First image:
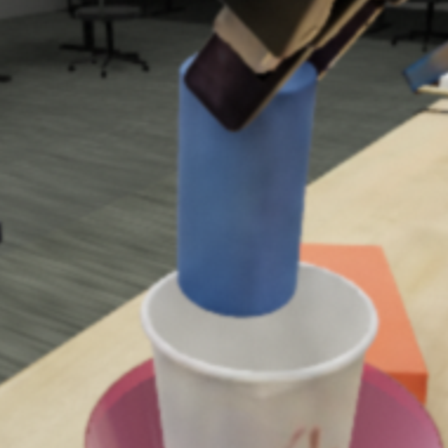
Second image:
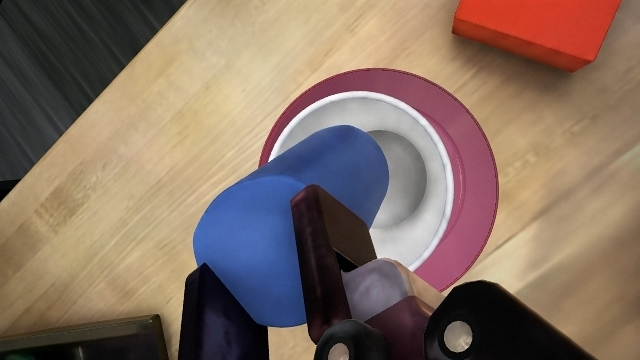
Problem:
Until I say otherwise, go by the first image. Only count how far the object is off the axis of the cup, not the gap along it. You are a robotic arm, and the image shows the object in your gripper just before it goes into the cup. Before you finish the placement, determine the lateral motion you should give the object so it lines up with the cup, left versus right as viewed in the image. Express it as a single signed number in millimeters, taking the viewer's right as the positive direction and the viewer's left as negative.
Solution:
+7.0 mm
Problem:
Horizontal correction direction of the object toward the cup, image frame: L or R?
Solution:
R
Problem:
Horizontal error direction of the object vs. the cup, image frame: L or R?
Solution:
L
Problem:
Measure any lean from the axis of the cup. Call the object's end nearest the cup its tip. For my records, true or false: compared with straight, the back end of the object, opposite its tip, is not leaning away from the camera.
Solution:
True
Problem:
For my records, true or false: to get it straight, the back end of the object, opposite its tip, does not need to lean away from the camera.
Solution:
False
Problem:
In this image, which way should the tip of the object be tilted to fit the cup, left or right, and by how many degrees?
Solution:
Right, 3 degrees
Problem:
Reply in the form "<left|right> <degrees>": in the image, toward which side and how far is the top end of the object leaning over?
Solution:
right 3
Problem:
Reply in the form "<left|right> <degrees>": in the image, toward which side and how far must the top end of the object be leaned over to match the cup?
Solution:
left 3
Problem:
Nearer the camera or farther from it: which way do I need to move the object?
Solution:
Nearer the camera.
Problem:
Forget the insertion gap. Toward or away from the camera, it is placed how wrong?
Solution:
Too far away from the camera
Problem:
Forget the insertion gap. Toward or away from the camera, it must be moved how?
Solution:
Toward the camera
